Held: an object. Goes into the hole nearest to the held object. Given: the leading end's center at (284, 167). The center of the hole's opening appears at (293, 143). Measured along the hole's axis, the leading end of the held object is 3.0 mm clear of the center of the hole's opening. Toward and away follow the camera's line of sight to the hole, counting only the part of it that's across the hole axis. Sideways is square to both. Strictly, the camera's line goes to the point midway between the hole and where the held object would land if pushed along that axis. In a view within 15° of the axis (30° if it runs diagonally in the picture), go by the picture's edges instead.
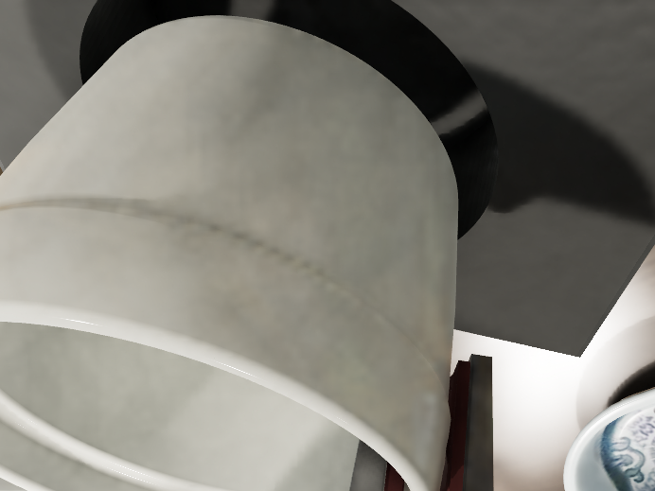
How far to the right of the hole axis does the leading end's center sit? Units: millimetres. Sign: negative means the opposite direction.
-0.2
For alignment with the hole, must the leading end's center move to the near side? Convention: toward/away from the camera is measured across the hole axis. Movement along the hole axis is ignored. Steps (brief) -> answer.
Leading end at (284, 167), hole at (293, 143)
Gap along the axis ≈ 3.0 mm
Pushed straight in, it lands at (288, 156)
Its miss has a component of 13.9 px to the far side
Scale that way ≈ 3.34 px/mm
Offset = 13.9 / 3.34 = 4.2 mm
=> Yes
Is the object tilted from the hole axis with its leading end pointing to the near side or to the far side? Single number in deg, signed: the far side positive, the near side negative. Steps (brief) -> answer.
Leading end at (284, 167)
50 mm back along its center line: (201, 382)
If it were straight, that would be at (209, 387)
The difference has a component of 1.5 px to the near side
At about 2.42 px/mm, that's 1.5 / 2.42 = 0.6 mm
Its rear end leans asin(0.6 / 50) = 1° that way, so its leading end points to the far side
=> 1
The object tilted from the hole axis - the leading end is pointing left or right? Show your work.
Leading end at (284, 167)
50 mm back along its center line: (201, 382)
If it were straight, that would be at (209, 387)
The difference has a component of 9.0 px left
At about 6.23 px/mm, that's 9.0 / 6.23 = 1.4 mm
Its rear end leans asin(1.4 / 50) = 2° that way, so its leading end points right
=> Right
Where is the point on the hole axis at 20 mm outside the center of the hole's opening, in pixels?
(266, 222)
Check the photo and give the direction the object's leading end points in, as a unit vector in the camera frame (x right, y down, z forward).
[0.17, -0.84, 0.51]
